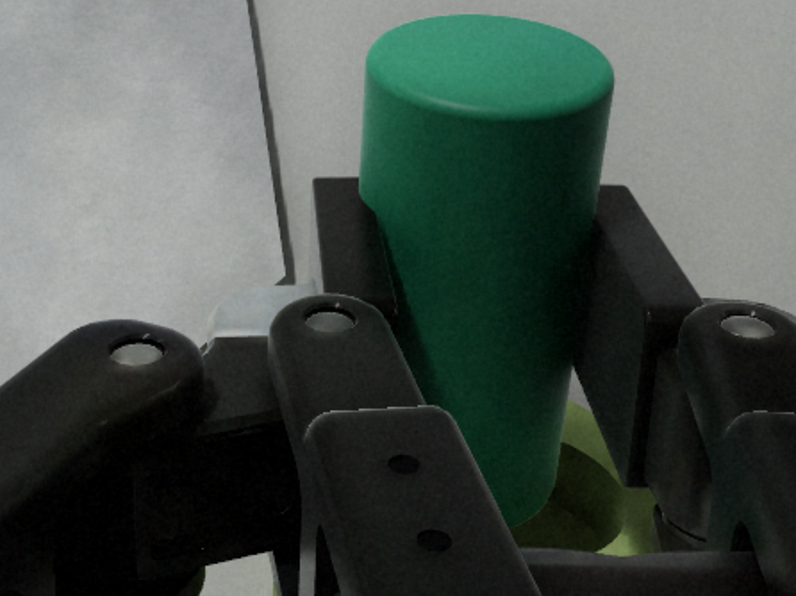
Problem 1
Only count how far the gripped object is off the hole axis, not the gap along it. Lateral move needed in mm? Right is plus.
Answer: 7.6 mm
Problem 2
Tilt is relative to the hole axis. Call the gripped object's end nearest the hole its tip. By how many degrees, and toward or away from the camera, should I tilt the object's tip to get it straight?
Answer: 8 degrees, toward the camera.
